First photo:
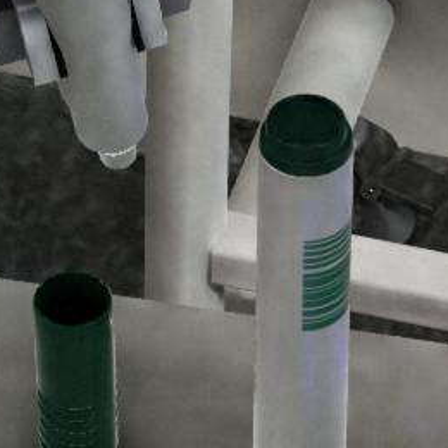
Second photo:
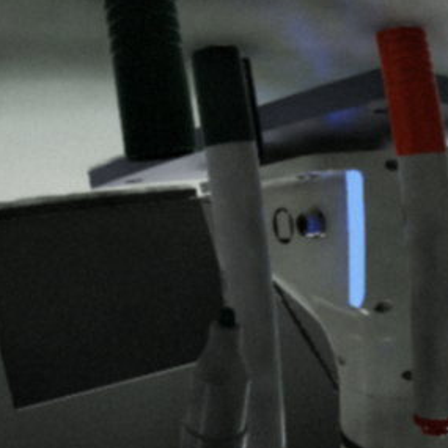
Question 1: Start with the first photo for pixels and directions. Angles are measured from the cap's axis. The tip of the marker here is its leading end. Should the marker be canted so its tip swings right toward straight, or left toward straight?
Left
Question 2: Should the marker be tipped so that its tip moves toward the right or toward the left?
Its tip should move toward the left.
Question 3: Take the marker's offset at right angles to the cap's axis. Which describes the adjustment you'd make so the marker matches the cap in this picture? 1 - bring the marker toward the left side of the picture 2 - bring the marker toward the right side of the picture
1
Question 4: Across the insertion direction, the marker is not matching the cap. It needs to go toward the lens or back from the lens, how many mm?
Toward the lens, 1.7 mm.
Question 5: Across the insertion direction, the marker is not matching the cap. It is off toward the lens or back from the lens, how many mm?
Back from the lens, 1.7 mm.
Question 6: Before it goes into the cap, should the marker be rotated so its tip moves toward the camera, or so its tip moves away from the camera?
It should be rotated so its tip moves toward the camera.
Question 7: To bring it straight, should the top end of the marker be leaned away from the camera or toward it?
Lean it 14 degrees away from the camera.
